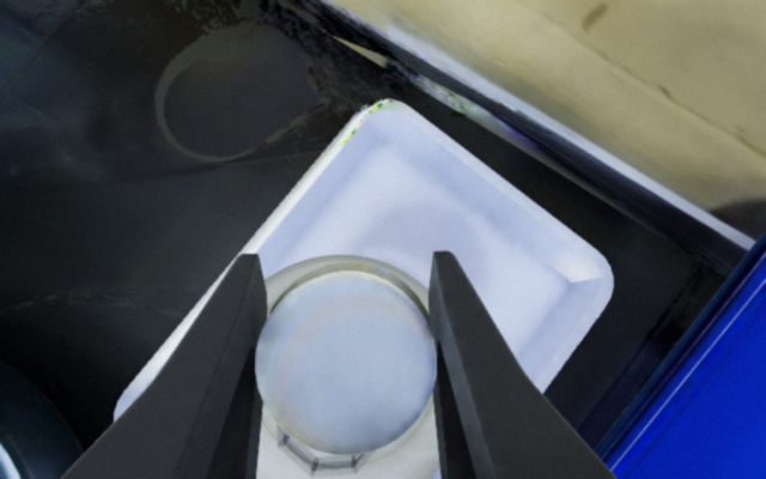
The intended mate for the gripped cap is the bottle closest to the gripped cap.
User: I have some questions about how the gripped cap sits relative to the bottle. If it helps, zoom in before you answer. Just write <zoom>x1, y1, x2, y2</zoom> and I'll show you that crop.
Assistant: <zoom>120, 29, 570, 479</zoom>
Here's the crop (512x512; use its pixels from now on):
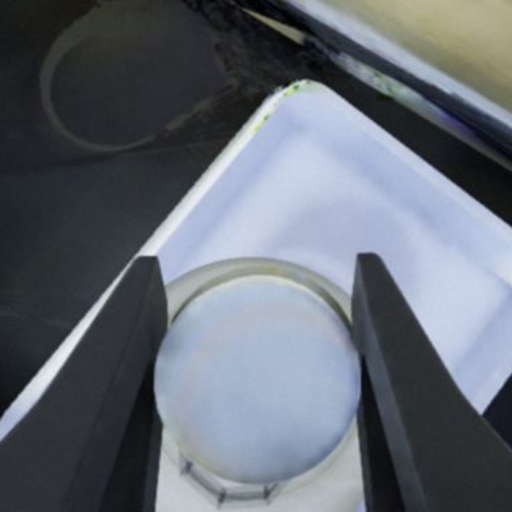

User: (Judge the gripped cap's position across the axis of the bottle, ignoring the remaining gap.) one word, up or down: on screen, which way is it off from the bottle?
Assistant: up

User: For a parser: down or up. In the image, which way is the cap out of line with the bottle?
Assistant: up

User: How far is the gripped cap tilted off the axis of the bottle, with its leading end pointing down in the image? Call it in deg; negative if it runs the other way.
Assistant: -6

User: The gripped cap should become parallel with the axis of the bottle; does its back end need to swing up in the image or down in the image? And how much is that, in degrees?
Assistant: Up, 6 deg

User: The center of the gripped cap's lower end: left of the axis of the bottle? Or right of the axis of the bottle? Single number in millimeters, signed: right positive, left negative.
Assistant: +4.2

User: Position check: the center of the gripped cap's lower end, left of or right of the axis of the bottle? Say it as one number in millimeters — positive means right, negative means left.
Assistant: +4.2
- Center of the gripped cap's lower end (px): [261, 364]
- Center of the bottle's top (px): [239, 445]
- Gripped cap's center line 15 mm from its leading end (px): [258, 379]
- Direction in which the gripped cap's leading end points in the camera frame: [-0.02, 0.03, 1.00]

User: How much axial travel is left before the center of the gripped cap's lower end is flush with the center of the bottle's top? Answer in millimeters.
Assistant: Hard to tell from nearly end-on: probably 17 to 33 mm. A look from the side would help.
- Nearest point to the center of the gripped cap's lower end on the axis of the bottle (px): [234, 465]
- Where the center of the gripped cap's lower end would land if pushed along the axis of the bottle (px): [262, 359]
